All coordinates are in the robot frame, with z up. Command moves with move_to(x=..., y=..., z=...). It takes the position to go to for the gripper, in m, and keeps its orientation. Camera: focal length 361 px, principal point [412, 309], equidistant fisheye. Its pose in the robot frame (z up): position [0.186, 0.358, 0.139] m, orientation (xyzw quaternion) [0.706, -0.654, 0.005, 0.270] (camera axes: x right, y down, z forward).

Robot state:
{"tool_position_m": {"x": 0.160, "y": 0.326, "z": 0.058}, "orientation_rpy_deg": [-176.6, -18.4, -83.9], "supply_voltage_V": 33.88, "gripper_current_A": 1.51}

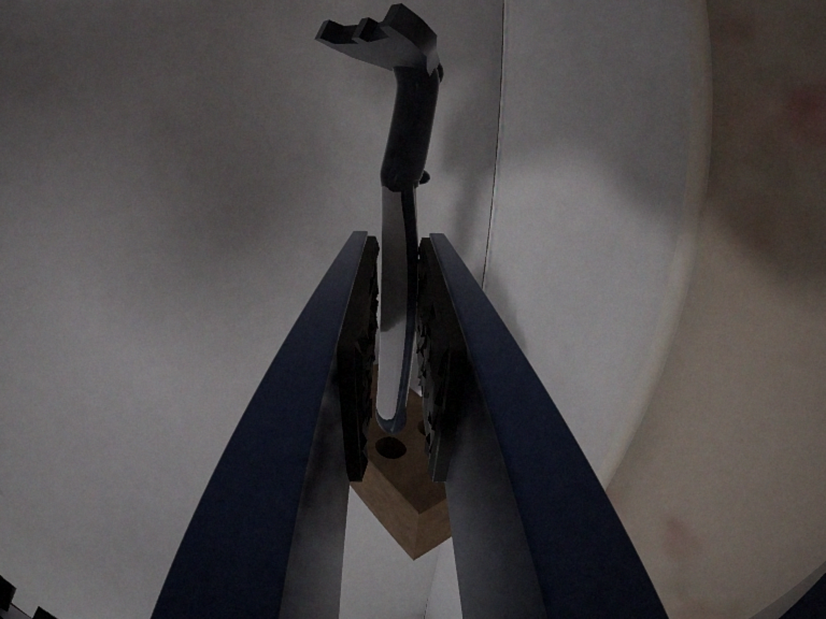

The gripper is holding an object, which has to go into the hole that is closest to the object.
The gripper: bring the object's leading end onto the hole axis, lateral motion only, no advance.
move_to(x=0.160, y=0.326, z=0.058)

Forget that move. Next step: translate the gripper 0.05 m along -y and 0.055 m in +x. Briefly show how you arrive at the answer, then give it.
Now at {"x": 0.160, "y": 0.326, "z": 0.058}
Move by {"x": 0.055, "y": -0.050, "z": 0.000}
x: 0.160 + 0.055 = 0.215
y: 0.326 - 0.050 = 0.276
z: 0.058 + 0.000 = 0.058
Final answer: move_to(x=0.215, y=0.276, z=0.058)
